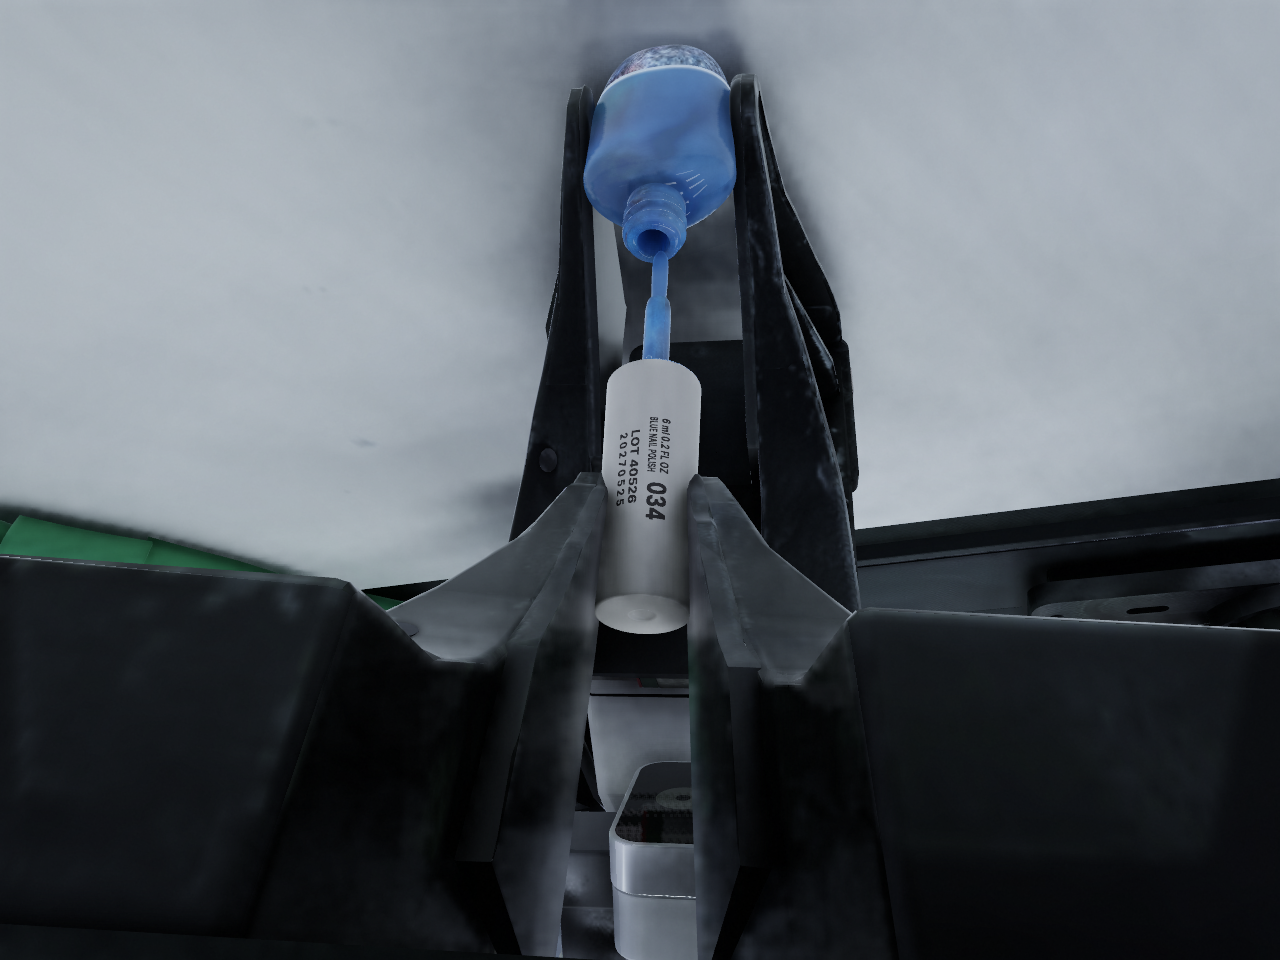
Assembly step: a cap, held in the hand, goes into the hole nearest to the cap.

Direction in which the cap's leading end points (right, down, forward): [0.05, -0.84, 0.54]
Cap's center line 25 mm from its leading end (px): [656, 349]
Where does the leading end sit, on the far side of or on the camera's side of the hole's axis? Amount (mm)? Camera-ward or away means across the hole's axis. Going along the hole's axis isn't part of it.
2.4 mm to the far side
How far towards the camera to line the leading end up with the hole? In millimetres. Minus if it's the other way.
2.4
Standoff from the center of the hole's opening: 0.2 mm
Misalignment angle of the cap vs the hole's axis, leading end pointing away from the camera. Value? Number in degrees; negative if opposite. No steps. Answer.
-1
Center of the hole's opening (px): [653, 242]
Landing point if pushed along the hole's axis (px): [661, 252]
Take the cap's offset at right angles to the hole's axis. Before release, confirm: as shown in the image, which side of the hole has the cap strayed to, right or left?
Right
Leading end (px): [661, 253]
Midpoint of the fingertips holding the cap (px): [649, 468]
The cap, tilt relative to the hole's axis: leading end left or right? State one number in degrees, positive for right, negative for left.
-1
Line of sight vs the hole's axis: 41°
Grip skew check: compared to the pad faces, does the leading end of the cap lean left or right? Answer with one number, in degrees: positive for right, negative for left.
0
